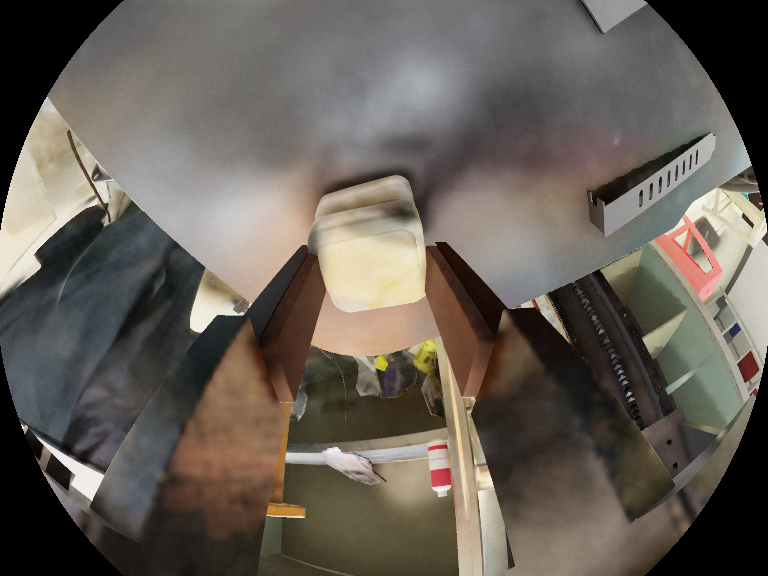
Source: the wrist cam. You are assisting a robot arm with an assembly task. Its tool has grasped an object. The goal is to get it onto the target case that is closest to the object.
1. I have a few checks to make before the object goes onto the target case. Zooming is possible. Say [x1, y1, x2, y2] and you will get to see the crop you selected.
[260, 150, 450, 340]
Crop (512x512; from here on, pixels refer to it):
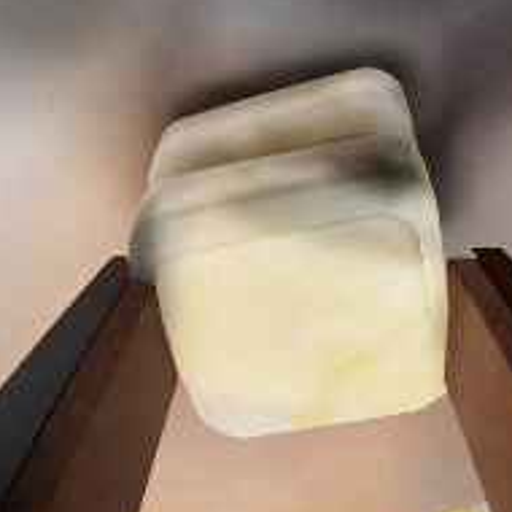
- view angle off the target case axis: 37°
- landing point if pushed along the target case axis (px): x=302, y=253
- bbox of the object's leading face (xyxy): [128, 122, 448, 386]
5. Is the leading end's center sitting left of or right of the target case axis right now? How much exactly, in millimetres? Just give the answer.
left, 0.2 mm
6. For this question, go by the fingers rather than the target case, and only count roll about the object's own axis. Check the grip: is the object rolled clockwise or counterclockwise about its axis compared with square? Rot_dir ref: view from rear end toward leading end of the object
counterclockwise
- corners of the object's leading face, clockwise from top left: x=128, y=184, x=417, y=122, x=448, y=345, x=214, y=386
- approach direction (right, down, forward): [-0.03, -0.72, 0.69]
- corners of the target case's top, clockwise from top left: x=148, y=184, x=393, y=118, x=438, y=310, x=234, y=354
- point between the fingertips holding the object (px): x=308, y=318
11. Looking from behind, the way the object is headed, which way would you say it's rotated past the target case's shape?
Clockwise.
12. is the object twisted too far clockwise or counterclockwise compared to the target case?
clockwise
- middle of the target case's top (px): x=303, y=249
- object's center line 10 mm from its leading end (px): x=302, y=321
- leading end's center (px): x=302, y=270
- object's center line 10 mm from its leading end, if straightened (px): x=302, y=324
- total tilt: 3°
